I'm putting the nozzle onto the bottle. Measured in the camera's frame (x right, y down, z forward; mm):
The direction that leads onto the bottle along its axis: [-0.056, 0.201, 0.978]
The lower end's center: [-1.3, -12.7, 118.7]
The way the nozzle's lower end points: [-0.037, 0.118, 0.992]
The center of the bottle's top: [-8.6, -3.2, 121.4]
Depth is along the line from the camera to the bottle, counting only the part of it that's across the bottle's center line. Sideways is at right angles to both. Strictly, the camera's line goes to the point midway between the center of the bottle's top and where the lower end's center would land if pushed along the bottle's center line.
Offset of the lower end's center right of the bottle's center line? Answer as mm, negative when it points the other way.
6.6
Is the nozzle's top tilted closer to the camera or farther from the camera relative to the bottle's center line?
closer
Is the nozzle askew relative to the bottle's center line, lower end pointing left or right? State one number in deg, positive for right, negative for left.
1
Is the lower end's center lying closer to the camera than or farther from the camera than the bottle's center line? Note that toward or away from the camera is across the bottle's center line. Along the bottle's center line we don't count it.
farther
